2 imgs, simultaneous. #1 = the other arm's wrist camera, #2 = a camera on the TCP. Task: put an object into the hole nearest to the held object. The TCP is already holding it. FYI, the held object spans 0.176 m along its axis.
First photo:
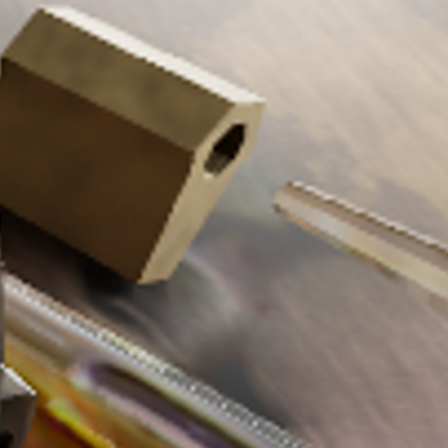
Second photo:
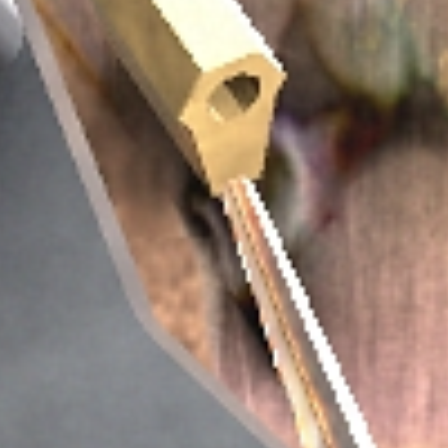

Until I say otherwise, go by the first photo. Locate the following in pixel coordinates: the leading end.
(285, 196)
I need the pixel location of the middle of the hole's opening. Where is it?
(225, 151)
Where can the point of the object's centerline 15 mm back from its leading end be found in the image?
(358, 233)
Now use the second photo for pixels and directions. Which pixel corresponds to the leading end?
(236, 188)
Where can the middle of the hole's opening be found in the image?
(233, 97)
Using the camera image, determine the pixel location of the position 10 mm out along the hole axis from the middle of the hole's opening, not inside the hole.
(262, 139)
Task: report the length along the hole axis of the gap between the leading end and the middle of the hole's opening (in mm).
16.9 mm
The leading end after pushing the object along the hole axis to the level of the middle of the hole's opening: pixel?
(187, 116)
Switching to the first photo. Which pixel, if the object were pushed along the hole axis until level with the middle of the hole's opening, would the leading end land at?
(200, 152)
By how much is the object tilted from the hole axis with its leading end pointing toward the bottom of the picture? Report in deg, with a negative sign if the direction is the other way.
0
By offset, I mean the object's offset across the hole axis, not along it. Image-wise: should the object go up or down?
Up
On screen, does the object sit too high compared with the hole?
No
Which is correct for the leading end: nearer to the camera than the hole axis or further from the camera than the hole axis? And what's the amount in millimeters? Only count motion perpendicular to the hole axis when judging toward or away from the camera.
nearer, 9.1 mm
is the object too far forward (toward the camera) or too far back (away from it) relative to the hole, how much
too far forward, 9.1 mm
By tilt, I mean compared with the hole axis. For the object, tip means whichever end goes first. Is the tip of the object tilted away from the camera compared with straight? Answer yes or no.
yes
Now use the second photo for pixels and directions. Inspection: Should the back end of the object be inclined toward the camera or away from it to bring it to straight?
The back end should be inclined 8° away from the camera.
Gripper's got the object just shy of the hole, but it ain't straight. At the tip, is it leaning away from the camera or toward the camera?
Away
